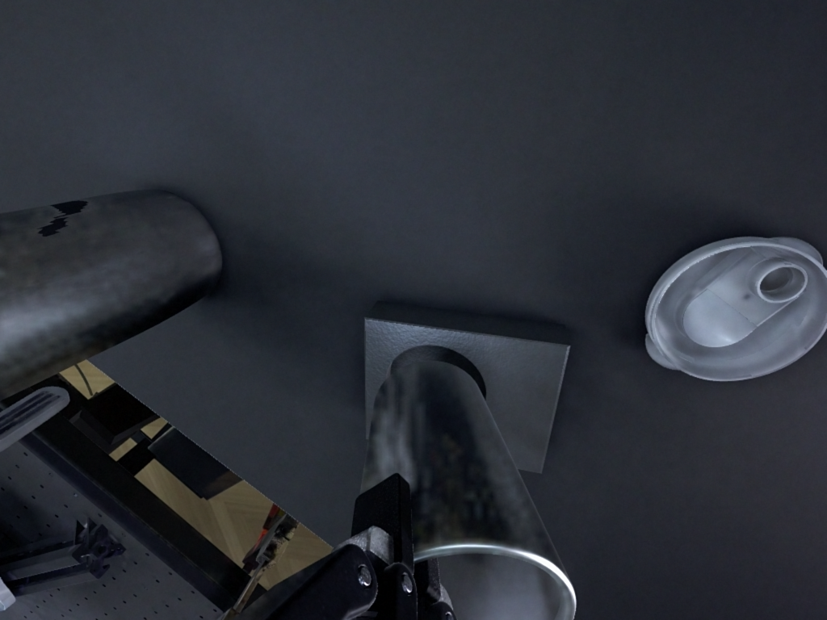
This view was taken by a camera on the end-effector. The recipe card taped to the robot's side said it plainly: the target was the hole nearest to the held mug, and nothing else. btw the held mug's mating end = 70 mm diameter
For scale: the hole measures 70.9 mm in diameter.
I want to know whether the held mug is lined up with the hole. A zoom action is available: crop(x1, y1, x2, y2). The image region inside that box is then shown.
crop(180, 160, 640, 620)
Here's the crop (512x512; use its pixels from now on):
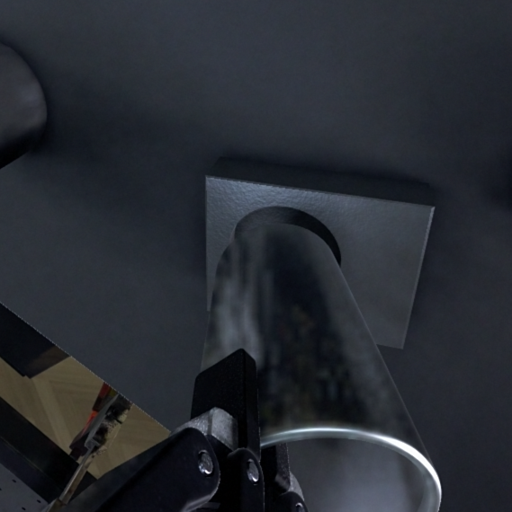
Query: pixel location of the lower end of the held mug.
(276, 273)
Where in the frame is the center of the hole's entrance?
(283, 256)
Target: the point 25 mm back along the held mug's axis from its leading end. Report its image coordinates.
(280, 303)
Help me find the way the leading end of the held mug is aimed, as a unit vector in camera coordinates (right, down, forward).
[-0.06, -0.42, 0.91]
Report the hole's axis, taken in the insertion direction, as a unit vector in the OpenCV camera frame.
[0.23, -0.40, 0.89]
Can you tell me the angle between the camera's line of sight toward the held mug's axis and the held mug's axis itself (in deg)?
38
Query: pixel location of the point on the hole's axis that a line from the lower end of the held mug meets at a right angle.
(275, 280)
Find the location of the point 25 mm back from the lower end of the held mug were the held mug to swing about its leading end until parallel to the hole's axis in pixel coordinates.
(266, 301)
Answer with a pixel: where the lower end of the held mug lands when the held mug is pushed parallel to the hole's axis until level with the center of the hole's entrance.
(283, 249)
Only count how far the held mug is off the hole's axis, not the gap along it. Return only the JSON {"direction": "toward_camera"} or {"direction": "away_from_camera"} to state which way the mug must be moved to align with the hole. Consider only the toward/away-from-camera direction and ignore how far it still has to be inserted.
{"direction": "away_from_camera"}
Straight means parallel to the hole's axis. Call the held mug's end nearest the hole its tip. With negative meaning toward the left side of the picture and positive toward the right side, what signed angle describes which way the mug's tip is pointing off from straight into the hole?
-16°
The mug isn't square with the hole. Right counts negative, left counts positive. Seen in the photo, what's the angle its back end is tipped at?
-16°
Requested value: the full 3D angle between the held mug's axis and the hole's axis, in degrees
17
